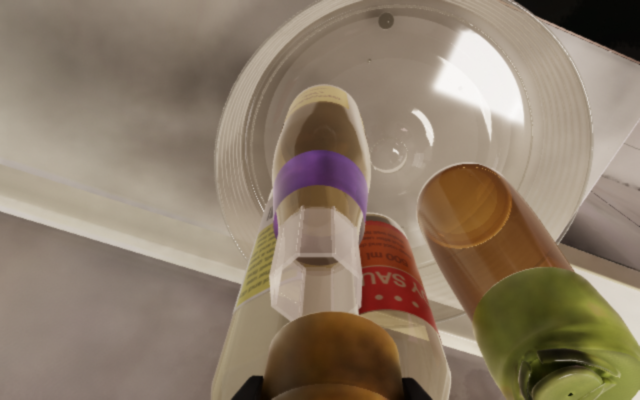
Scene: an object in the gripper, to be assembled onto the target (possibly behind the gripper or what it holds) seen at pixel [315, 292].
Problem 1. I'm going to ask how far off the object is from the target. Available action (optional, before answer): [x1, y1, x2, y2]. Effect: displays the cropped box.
[190, 130, 460, 400]
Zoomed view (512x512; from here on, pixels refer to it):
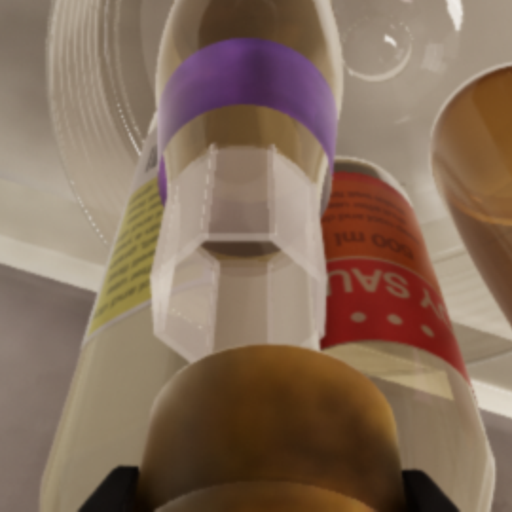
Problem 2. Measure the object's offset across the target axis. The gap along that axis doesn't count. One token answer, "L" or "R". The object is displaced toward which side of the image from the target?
R
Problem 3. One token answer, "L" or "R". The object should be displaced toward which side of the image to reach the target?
L
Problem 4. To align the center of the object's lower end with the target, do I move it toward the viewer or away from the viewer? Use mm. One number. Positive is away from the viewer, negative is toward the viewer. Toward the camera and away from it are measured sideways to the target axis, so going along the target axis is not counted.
-8.1
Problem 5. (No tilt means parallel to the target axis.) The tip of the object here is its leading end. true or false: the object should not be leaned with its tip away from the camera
false
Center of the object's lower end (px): (271, 429)
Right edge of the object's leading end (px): (394, 434)
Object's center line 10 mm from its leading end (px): (270, 494)
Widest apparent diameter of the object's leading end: 245 px
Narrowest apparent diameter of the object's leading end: 165 px
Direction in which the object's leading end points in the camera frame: [0.04, -0.51, 0.86]
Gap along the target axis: 16.5 mm
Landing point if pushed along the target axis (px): (270, 350)
